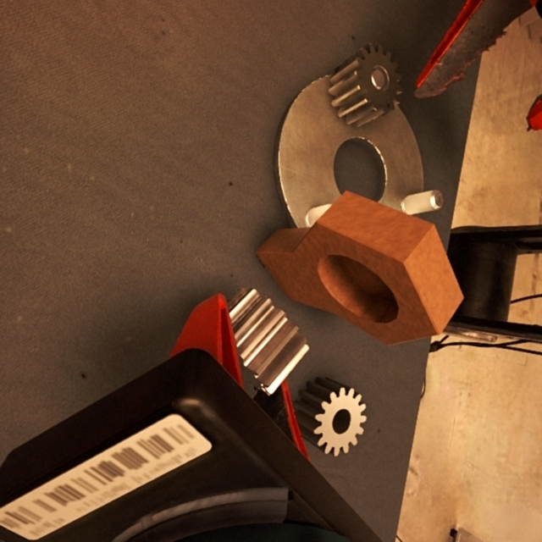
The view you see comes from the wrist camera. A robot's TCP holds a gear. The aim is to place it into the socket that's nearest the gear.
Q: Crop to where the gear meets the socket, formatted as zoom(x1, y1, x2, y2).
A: zoom(170, 130, 430, 390)
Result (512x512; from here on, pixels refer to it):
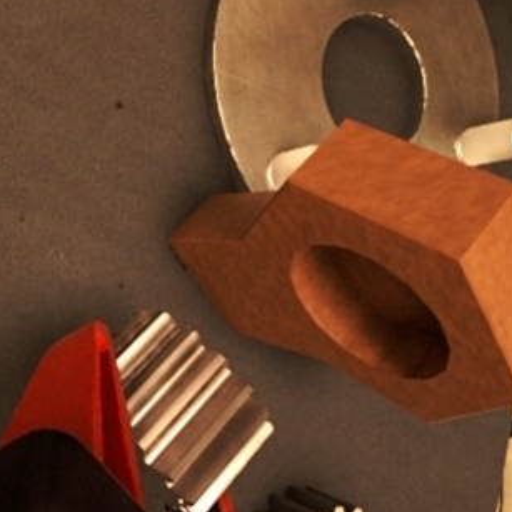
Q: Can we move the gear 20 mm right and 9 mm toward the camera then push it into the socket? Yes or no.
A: Yes. It's already straight, so go ahead.
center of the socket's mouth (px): x=364, y=314
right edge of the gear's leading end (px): x=270, y=434
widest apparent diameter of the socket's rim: 187 px
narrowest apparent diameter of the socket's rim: 89 px
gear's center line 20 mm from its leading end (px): x=143, y=436
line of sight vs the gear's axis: 74°
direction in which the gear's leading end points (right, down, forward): [0.65, -0.66, 0.37]
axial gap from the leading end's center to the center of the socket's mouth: 35 mm
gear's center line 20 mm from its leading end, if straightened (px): x=143, y=436
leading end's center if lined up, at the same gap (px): x=275, y=422
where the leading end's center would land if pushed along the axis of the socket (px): x=290, y=274
